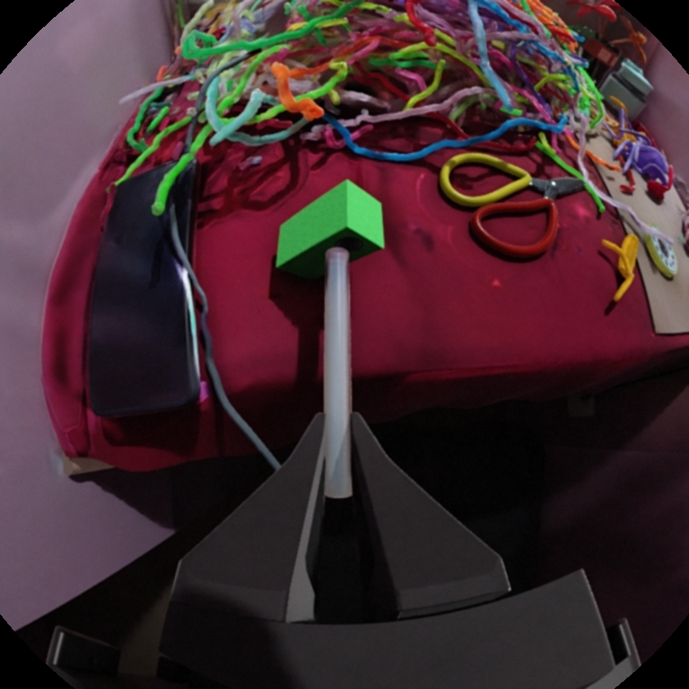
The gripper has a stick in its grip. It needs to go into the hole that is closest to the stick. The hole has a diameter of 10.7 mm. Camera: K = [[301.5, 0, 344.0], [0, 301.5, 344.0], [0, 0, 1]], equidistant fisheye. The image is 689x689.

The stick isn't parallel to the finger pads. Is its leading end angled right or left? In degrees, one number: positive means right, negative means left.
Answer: 0
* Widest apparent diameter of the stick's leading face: 23 px
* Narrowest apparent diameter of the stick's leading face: 13 px
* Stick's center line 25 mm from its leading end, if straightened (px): (336, 307)
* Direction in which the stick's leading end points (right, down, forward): [-0.01, -0.95, 0.30]
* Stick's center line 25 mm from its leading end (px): (337, 305)
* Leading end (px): (337, 253)
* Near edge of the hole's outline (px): (349, 237)
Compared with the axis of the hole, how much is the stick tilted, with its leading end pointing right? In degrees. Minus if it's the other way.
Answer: -1
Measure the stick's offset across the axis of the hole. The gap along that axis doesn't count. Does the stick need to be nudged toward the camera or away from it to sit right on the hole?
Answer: Toward it
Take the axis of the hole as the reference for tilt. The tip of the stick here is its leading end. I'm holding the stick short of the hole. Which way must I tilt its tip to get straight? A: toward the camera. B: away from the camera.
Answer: A
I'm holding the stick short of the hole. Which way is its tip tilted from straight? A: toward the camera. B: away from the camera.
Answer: B
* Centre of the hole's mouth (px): (349, 244)
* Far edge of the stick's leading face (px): (337, 260)
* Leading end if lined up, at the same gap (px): (349, 251)
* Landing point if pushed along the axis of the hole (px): (337, 246)
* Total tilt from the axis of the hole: 5°
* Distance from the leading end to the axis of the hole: 6 mm
